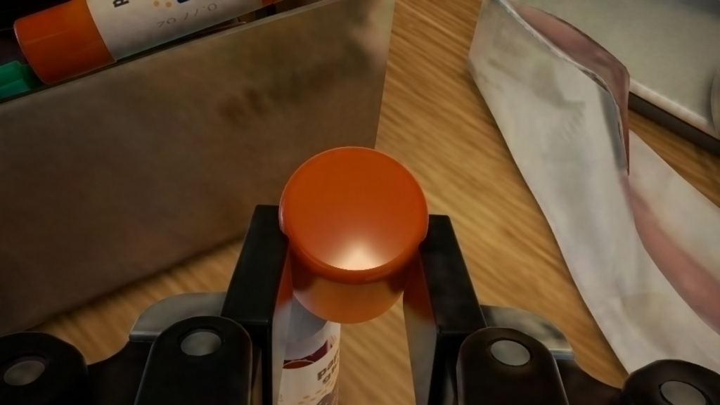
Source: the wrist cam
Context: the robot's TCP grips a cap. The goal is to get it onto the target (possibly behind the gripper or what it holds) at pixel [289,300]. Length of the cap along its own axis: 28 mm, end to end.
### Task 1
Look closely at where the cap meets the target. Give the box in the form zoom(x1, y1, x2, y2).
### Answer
zoom(170, 55, 520, 405)
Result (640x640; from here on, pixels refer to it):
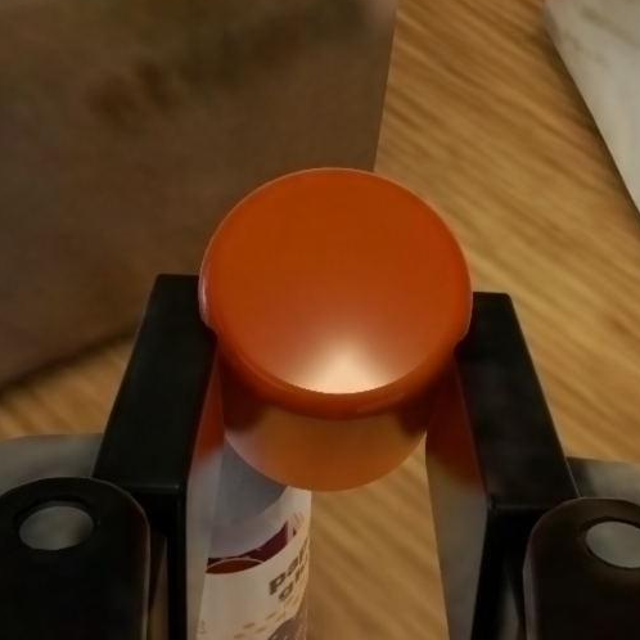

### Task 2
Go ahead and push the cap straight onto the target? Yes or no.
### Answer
No. Tilt the cap's top 10° away from the camera, pivoting on its leading end. Move the cap 1.33 cm left and 0.14 cm away from the camera. Then push it straight on.
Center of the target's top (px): (217, 449)
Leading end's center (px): (324, 380)
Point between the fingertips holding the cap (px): (330, 362)
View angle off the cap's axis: 19°
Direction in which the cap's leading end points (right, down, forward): [-0.07, 0.42, 0.91]
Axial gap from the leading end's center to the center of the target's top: 2.01 cm
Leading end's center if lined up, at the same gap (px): (209, 372)
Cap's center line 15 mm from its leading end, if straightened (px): (328, 309)
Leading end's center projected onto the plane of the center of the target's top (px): (319, 455)
